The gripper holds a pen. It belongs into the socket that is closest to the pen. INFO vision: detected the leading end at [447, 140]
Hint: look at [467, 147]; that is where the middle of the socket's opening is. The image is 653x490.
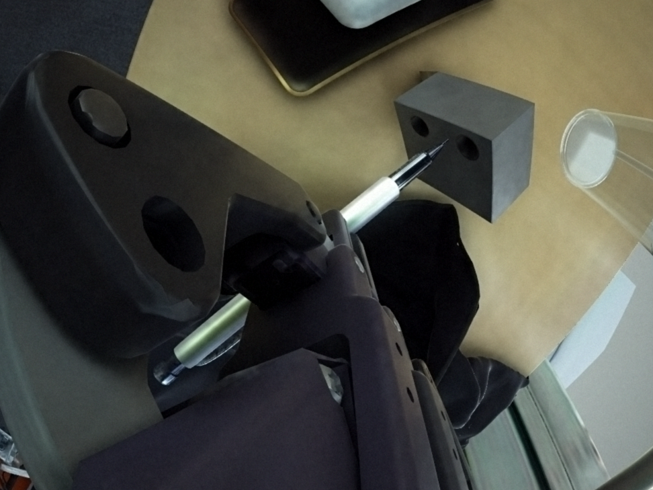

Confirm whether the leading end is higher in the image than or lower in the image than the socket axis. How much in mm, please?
7.4 mm higher

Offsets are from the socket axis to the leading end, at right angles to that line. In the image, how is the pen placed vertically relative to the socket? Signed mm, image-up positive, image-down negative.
+7.4 mm
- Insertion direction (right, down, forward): [0.77, -0.62, 0.11]
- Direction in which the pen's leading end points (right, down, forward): [0.76, -0.63, 0.13]

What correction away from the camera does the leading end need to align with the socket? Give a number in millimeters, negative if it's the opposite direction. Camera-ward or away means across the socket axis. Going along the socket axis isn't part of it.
-4.2

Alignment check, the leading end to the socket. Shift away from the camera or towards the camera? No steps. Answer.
Towards
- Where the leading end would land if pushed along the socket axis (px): [451, 137]

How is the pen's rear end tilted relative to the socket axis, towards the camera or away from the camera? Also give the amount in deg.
1° towards
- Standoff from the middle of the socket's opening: 2.4 mm
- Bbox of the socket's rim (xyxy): [456, 135, 477, 159]
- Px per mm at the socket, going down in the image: 2.4

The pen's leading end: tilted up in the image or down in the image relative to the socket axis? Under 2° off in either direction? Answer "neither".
neither
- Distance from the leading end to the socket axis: 8.5 mm
